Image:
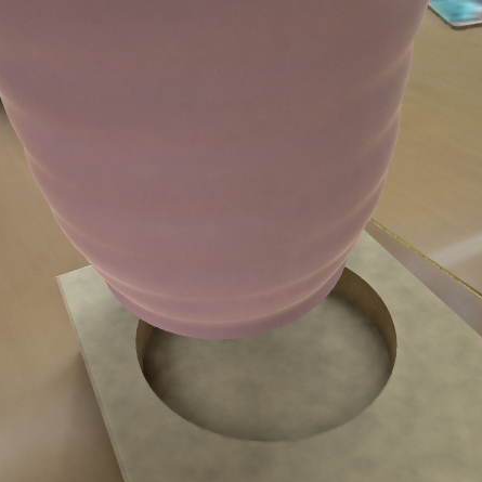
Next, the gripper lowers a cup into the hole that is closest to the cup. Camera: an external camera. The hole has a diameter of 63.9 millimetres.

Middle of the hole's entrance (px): (260, 327)
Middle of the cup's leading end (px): (219, 239)
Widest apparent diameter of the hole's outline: 261 px
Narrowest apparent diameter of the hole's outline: 195 px
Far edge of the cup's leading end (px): (217, 160)
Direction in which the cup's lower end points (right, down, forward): [0.13, 0.65, 0.75]
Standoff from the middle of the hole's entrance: 21.1 mm
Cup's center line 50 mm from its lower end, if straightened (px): (201, 34)
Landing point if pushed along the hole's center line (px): (225, 299)
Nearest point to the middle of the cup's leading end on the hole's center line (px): (258, 266)

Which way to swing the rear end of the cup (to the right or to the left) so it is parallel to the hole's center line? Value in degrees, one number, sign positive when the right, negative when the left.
-1.2

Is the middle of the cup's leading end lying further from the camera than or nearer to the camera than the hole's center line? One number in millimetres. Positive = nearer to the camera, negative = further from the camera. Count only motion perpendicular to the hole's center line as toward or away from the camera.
-10.5

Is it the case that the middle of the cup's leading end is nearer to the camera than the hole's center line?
No

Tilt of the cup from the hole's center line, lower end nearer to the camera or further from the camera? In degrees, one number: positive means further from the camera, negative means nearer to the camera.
8.0

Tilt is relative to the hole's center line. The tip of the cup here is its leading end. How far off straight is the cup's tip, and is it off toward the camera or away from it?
8.0°, away from the camera
